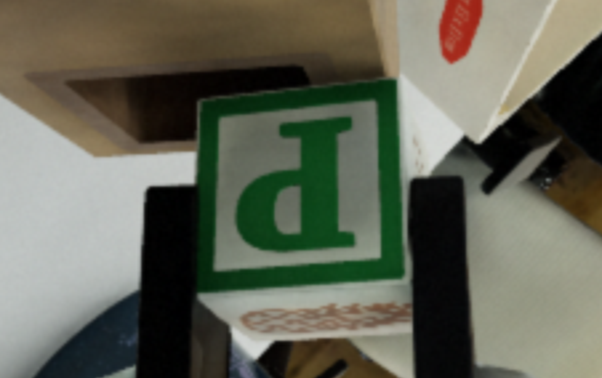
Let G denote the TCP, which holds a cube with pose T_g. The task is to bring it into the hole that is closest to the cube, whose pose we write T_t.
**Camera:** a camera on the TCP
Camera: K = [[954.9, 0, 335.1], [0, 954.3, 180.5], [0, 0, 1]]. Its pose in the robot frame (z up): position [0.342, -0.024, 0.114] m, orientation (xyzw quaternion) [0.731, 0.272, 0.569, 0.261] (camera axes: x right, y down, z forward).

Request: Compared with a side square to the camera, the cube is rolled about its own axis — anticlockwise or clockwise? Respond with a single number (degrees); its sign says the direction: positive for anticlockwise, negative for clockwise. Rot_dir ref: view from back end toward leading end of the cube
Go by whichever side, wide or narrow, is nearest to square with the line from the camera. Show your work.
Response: Across its leading end, its midline runs from (229, 137) to (416, 117)
Square to the camera, that would run from (224, 128) to (417, 127)
So it's rolled about 13° anticlockwise
Final answer: +13

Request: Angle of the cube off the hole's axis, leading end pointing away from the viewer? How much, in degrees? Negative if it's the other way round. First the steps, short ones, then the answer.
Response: If it were straight, the cube would be seen about 74° from end-on
It's seen about 65° from end-on
Its back end leans 74 - 65 = 9° toward the viewer, so its leading end points away from the viewer
Final answer: +9

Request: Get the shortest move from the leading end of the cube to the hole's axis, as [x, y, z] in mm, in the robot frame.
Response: [-5.8, -11.3, -11.0]

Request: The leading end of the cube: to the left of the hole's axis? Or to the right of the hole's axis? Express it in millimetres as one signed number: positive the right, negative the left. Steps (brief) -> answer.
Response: Leading end at (321, 127), hole at (210, 108)
Gap along the axis ≈ 2.7 mm
Pushed straight in, it lands at (320, 110)
Its miss has a component of 110.1 px to the right
Scale that way ≈ 6.57 px/mm
Offset = 110.1 / 6.57 = 16.8 mm
Final answer: +16.8

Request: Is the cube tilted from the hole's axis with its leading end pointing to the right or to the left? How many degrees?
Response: right, 1 deg

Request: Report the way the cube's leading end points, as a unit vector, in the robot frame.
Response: [0.26, 0.63, -0.73]

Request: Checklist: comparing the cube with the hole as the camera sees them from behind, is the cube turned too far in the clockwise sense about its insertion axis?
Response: No

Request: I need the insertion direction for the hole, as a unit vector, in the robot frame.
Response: [0.11, 0.66, -0.74]

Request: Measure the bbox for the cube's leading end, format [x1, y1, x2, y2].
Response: [196, 72, 429, 171]

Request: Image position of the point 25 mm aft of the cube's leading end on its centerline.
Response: (322, 286)

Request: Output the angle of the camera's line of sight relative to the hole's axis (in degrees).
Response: 73 deg

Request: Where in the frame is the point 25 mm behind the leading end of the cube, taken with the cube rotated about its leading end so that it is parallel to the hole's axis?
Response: (325, 290)

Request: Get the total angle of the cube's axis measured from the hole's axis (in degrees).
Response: 9 deg
